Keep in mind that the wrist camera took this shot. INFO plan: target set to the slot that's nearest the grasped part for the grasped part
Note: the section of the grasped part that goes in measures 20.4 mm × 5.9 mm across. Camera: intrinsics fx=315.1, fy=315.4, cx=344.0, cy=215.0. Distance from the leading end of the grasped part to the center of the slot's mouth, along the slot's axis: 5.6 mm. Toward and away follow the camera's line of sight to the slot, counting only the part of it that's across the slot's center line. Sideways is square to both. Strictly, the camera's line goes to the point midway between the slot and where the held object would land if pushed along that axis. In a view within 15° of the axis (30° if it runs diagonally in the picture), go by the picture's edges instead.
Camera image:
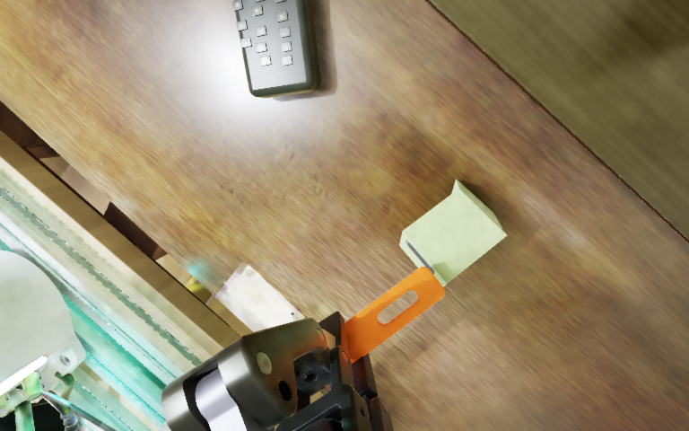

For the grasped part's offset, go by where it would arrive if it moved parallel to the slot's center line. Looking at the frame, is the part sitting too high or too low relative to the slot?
Too low
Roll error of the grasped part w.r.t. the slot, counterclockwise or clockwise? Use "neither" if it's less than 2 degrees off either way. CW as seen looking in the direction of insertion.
Clockwise
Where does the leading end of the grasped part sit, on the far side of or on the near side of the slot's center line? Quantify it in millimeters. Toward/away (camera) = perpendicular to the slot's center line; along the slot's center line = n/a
Unclear from this view: probably between 22 mm to the near side and 10 mm to the near side. I'd look again from closer, or from another side.
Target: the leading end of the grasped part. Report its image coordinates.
(435, 278)
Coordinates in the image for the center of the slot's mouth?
(419, 256)
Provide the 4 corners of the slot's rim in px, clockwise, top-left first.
(408, 241), (432, 269), (430, 272), (407, 245)
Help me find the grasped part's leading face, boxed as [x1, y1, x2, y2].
[424, 264, 447, 291]
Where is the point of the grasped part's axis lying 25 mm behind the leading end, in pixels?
(400, 305)
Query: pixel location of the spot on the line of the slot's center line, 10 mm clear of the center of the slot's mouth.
(407, 266)
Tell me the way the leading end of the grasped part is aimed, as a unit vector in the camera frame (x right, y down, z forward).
[0.81, -0.58, 0.06]
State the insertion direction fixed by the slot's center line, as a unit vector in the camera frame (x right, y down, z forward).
[0.80, -0.58, 0.14]
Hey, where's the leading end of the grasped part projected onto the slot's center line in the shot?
(412, 262)
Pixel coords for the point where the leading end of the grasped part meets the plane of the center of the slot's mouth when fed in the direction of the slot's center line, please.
(443, 272)
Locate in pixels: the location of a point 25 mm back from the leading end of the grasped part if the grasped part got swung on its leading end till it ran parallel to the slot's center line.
(401, 305)
